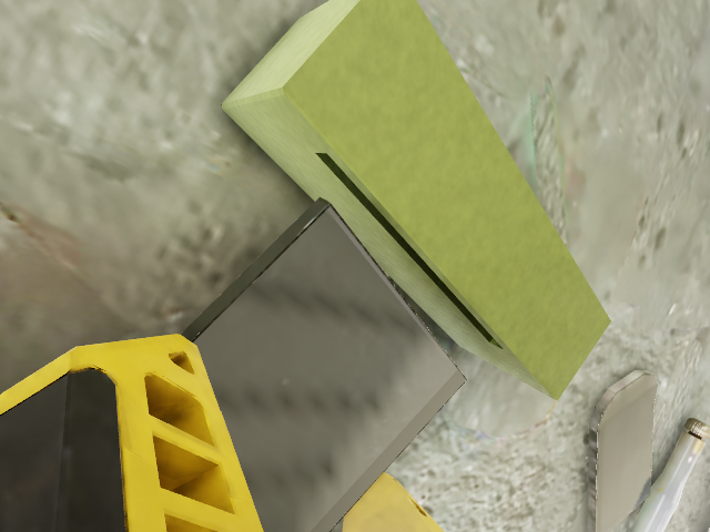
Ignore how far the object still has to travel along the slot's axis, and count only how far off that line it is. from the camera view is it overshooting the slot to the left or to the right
to the right
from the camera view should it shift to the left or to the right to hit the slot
to the left
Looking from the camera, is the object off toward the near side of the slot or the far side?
Far side
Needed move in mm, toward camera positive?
2.8 mm
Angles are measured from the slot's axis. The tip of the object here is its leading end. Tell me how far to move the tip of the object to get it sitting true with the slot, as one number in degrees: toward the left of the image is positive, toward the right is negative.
6°
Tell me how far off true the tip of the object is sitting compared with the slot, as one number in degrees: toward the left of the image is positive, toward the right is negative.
-6°
